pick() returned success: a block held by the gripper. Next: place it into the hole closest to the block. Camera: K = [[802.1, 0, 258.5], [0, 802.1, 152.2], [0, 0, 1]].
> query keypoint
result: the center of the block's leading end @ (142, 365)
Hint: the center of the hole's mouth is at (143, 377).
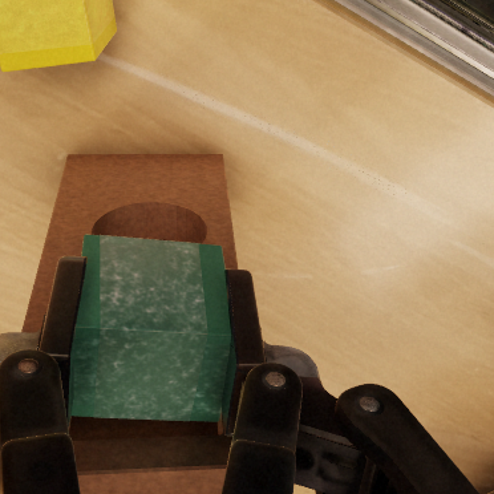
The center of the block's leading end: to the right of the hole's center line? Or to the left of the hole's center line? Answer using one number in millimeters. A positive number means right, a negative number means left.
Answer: -0.1
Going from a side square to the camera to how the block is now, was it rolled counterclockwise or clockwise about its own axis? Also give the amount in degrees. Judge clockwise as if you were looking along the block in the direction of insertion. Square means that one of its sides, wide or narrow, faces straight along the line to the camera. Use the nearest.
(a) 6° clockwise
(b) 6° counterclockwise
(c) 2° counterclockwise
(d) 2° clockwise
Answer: b
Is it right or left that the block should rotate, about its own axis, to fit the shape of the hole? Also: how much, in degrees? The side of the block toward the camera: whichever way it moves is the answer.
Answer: left, 2°
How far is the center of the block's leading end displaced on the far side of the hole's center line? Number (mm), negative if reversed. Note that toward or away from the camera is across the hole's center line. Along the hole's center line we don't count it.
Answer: -2.1
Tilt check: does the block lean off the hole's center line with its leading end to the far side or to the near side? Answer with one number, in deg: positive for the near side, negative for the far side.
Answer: 0
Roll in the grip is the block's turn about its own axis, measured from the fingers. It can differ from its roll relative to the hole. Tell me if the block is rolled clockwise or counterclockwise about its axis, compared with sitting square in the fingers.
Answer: counterclockwise
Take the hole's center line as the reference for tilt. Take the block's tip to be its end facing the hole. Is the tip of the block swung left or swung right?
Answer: It's swung left.
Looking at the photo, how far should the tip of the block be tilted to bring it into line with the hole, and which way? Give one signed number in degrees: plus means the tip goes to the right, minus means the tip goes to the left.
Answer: 8°
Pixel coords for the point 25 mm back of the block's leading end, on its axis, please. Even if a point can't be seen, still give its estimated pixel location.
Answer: (154, 285)
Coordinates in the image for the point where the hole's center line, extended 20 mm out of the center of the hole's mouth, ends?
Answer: (141, 316)
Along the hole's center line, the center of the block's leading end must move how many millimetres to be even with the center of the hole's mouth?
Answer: 6.0 mm
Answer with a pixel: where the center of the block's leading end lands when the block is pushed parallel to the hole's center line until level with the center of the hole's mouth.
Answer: (143, 383)
